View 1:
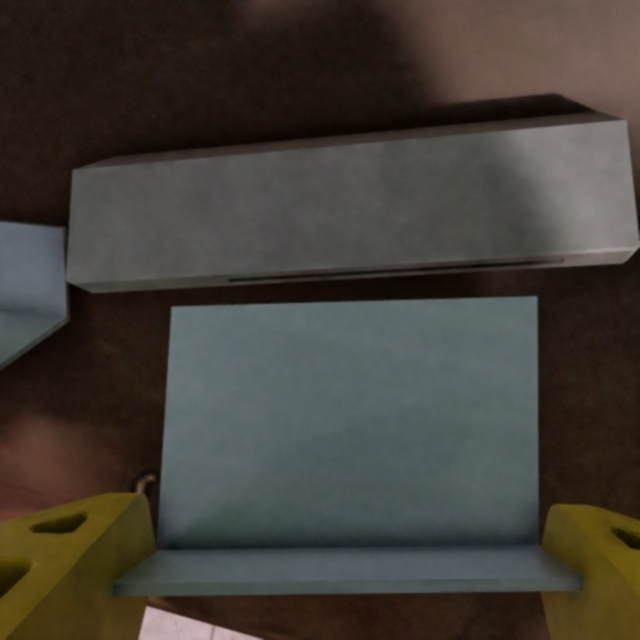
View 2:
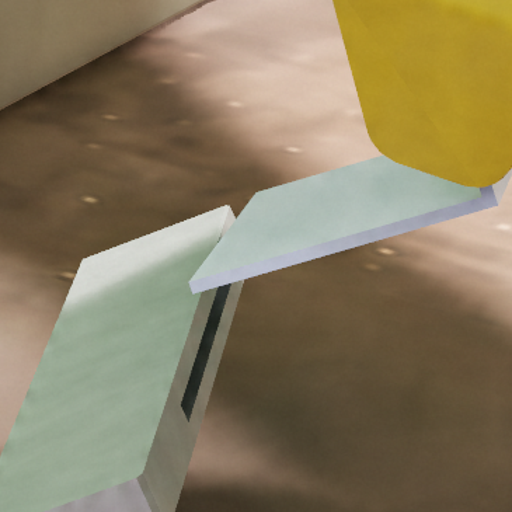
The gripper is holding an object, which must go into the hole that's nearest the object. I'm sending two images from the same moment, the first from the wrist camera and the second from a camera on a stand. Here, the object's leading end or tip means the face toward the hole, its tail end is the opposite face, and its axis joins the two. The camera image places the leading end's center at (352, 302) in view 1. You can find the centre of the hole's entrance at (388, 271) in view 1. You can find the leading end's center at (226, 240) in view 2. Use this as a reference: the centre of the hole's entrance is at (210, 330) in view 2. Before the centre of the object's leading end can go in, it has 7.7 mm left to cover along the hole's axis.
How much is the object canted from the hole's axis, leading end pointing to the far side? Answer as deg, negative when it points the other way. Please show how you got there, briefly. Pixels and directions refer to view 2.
If it were straight, the object would be seen about 77° from end-on
It's seen about 78° from end-on
Its tail end leans 78 - 77 = 1° to the far side, so its leading end points to the near side
Answer: -1

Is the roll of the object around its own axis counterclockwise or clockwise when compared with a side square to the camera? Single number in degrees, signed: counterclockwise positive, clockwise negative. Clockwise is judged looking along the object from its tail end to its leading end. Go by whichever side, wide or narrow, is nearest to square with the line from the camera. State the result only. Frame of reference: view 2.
+8

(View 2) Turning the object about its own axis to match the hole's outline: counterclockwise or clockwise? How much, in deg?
8 degrees counterclockwise

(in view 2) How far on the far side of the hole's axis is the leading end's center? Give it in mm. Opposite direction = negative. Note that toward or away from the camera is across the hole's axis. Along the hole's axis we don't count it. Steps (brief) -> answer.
View 2: leading end at (226, 240), hole at (210, 330)
View 1: leading end at (352, 302), hole at (388, 271)
Let g be the gap along the axis, d the offset away from view 2's camera, and s the offset downward in view 2
s ≈ -9.8 mm
In view 2 it looks 5.7 mm out along the axis: 0.97 g + 0.23 d = 5.7
In view 1 it looks -5.6 mm across the axis (right is positive): 0.98 d - 0.21 s = -5.6
Solving: g = 7.7 mm, d = -7.8 mm
Answer: -7.8

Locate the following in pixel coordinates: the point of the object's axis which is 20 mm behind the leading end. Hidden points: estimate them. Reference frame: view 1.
(356, 434)

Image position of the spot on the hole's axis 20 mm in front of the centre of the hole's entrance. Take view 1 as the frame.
(391, 388)

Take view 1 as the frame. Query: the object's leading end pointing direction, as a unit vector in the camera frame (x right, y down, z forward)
[-0.02, -0.99, 0.13]

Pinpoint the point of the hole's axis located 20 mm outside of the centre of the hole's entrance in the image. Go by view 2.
(357, 276)

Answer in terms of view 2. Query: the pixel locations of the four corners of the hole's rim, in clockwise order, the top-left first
(230, 248), (237, 264), (188, 422), (180, 405)

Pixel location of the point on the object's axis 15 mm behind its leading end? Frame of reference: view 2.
(340, 205)

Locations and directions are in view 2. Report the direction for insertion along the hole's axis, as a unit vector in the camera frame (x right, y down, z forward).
[-0.92, 0.35, 0.21]

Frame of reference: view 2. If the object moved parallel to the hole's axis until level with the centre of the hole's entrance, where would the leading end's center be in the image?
(169, 261)

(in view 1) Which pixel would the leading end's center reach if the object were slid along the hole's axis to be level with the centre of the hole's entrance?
(351, 254)
